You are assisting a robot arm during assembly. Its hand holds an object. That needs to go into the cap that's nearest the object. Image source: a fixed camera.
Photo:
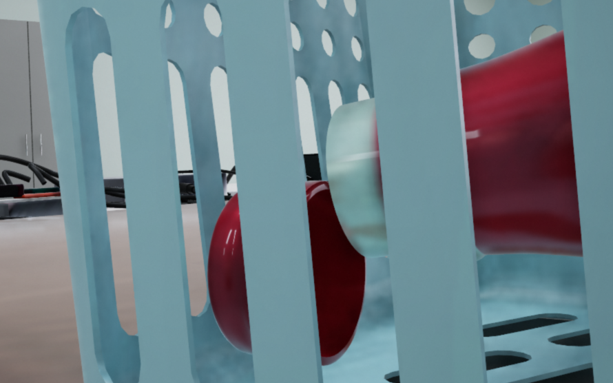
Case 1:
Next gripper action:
Swing the object's tail end 7° toward the bottom of the picture and 2° to the near side, pivoting on its leading end. Move the object 16.6 mm toward the bottom of the picture and 6.8 mm to the near side. Then guide it straight in.
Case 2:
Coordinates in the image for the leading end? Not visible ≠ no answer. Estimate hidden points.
(360, 179)
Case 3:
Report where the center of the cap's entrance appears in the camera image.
(330, 271)
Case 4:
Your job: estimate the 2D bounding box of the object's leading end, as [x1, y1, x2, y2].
[326, 104, 390, 257]
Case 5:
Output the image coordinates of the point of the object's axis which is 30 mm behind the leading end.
(531, 152)
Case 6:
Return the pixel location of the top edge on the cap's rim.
(329, 188)
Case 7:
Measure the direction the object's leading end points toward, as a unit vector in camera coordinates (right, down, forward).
[-0.82, 0.19, 0.54]
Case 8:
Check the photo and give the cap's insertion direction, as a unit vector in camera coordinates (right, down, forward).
[-0.80, 0.07, 0.59]
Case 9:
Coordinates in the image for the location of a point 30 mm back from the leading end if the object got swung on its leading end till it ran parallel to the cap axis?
(532, 174)
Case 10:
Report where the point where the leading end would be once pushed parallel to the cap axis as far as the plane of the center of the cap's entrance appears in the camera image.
(345, 180)
